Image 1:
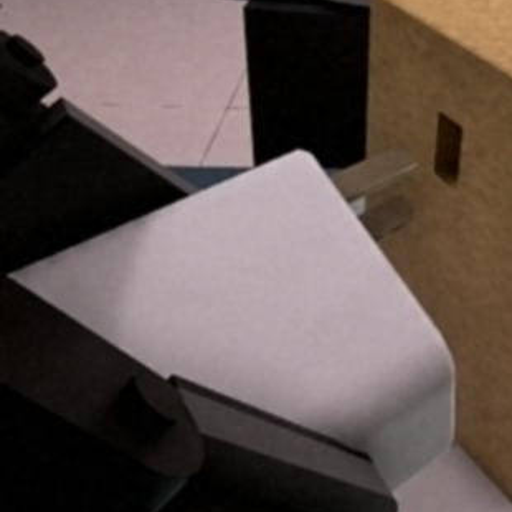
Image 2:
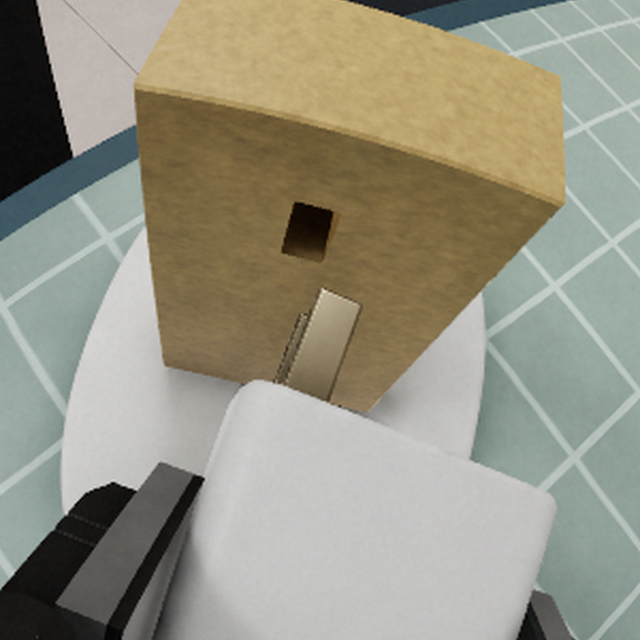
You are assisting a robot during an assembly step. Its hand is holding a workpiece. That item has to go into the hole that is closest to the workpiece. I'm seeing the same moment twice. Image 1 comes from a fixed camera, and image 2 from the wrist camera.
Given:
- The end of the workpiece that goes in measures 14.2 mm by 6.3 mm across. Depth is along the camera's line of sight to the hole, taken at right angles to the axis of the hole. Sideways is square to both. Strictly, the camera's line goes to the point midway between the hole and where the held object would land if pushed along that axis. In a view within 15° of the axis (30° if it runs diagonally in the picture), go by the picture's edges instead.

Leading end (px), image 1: [410, 181]
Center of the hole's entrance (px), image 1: [447, 151]
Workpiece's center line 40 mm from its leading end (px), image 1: [174, 299]
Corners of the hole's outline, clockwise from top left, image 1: [438, 110], [462, 127], [456, 191], [433, 172]
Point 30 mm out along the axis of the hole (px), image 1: [309, 217]
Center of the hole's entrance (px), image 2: [309, 234]
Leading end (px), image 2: [329, 309]
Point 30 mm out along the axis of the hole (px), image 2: [267, 417]
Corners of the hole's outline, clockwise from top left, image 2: [294, 200], [342, 213], [322, 263], [280, 253]
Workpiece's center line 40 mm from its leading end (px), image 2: [232, 582]
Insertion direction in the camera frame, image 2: [0.16, -0.96, 0.24]
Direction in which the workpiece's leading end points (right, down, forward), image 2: [0.32, -0.94, 0.12]
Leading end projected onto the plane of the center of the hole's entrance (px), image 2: [345, 234]
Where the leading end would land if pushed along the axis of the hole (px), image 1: [466, 154]

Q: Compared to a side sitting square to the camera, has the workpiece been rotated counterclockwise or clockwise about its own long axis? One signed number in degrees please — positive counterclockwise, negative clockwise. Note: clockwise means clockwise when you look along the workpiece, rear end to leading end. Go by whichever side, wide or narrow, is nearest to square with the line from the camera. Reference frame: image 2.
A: -8

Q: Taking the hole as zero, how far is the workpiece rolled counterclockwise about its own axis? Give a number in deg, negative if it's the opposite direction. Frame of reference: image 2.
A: -5

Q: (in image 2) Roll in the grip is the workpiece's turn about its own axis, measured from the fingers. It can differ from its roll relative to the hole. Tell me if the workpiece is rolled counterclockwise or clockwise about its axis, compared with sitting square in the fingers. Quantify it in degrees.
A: Clockwise, 7°

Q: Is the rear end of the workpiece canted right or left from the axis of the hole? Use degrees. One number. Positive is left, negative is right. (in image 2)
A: +8

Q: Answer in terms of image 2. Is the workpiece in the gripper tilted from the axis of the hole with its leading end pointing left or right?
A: Right

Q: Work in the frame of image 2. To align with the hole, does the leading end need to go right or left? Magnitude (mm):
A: Left, 5.3 mm

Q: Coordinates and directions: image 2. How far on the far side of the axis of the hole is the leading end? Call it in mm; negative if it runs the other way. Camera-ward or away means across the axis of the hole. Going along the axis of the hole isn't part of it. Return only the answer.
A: -1.9

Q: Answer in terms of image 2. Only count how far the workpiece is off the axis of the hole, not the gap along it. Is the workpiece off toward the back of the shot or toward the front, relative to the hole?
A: Toward the front

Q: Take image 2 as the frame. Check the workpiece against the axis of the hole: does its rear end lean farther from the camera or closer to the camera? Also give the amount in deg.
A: Farther, 8°
